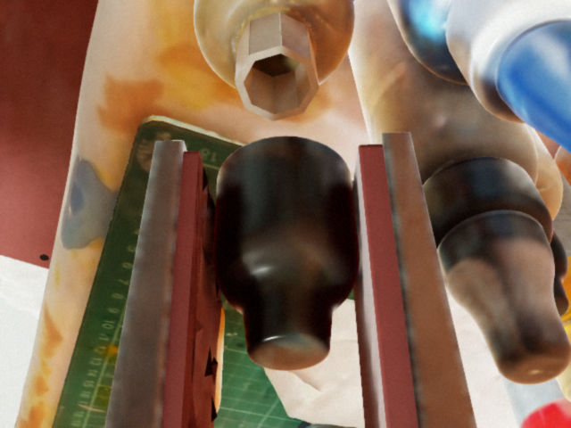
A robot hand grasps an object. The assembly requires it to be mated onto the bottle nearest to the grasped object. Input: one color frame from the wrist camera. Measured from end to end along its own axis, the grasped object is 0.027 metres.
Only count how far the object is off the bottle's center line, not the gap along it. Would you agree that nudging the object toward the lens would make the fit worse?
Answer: No

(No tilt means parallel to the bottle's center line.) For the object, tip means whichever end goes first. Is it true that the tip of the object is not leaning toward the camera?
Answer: No

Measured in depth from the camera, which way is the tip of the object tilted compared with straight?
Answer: Toward the camera
